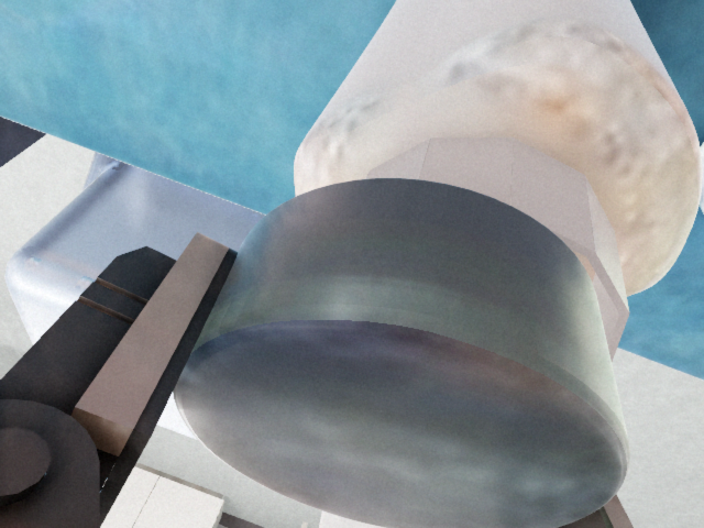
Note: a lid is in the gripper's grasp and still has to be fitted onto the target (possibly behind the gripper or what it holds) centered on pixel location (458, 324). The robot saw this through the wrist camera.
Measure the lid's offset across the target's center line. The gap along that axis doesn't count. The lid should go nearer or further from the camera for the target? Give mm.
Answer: Further, 4.8 mm.
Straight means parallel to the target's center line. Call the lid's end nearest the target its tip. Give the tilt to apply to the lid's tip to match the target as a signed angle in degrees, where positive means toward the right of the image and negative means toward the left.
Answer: +4°
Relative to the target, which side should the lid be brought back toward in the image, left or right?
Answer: Right
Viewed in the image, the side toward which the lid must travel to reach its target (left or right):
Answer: Right
